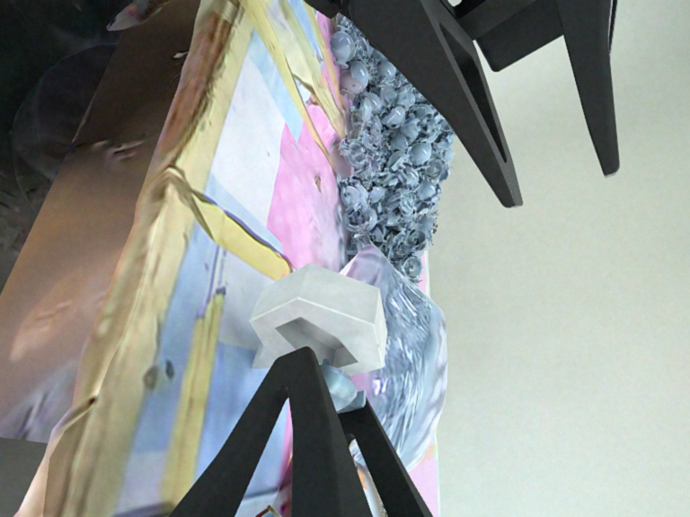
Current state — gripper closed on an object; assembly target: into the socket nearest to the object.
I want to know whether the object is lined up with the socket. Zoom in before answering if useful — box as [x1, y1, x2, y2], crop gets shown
[210, 220, 430, 440]
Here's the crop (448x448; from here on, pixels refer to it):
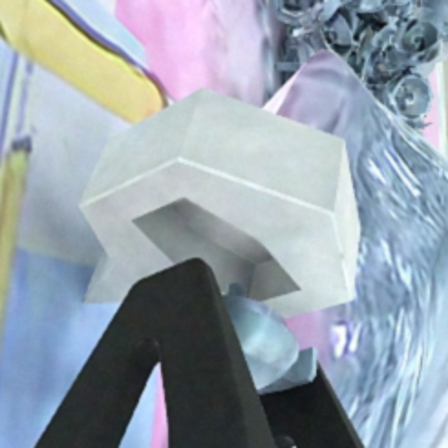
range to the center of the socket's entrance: 14.6 cm
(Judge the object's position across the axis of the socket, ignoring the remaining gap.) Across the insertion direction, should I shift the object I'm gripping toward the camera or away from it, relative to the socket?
I should shift it away from the camera.
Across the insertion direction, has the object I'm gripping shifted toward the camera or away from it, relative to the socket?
It has shifted toward the camera.
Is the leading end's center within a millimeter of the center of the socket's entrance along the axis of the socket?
no
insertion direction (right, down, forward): [0.17, -0.68, 0.71]
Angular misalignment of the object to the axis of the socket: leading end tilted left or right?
left
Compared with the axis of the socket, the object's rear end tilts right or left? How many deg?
right, 5 degrees
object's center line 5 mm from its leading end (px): (233, 312)
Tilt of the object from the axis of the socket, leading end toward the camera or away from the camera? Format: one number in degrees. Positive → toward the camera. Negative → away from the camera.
-2
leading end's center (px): (236, 287)
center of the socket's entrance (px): (217, 255)
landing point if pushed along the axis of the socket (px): (244, 254)
